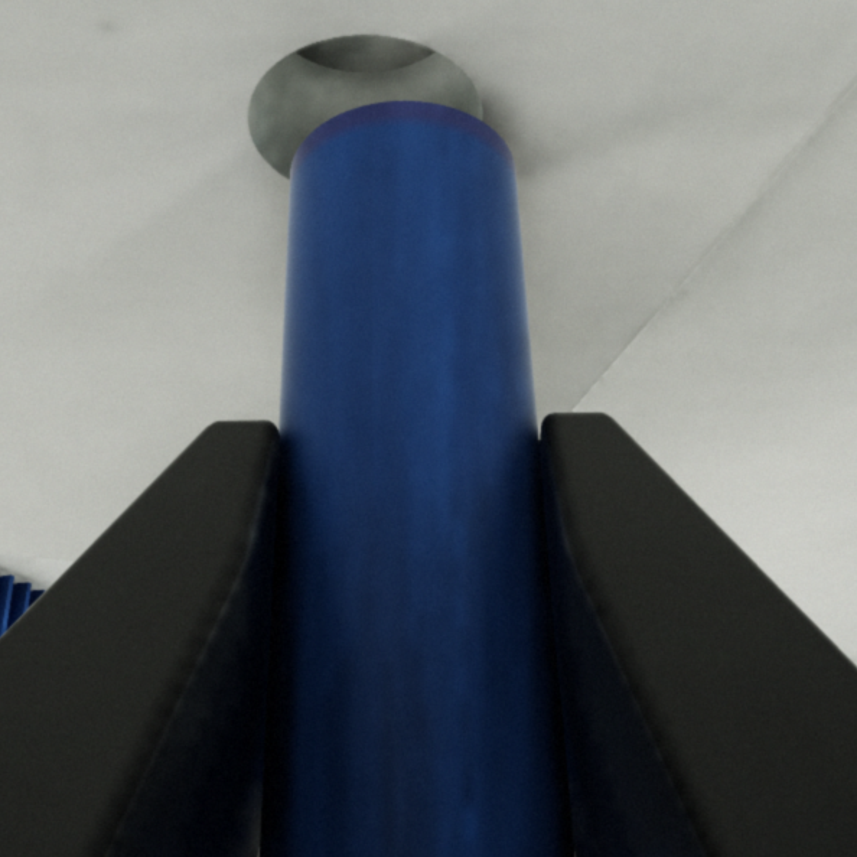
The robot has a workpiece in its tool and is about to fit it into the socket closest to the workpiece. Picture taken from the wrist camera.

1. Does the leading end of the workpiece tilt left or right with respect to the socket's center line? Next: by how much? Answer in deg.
0 deg
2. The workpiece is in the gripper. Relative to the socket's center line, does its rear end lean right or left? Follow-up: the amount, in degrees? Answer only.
0 deg
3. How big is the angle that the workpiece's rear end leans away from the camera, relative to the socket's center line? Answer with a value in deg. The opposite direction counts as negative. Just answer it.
0
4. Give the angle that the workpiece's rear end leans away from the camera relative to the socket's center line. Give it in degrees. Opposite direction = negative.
0
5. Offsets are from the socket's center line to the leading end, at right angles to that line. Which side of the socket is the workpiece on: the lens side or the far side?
the far side
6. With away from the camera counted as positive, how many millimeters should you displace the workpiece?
-1.6 mm
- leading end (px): [403, 174]
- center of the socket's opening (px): [365, 123]
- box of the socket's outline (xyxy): [248, 37, 481, 198]
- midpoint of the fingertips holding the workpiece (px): [429, 453]
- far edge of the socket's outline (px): [368, 199]
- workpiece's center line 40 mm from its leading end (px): [416, 730]
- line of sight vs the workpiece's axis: 49 deg
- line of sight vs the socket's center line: 47 deg
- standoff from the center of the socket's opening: 3.5 mm
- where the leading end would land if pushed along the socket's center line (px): [401, 138]
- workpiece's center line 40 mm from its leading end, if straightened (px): [420, 730]
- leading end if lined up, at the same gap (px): [366, 160]
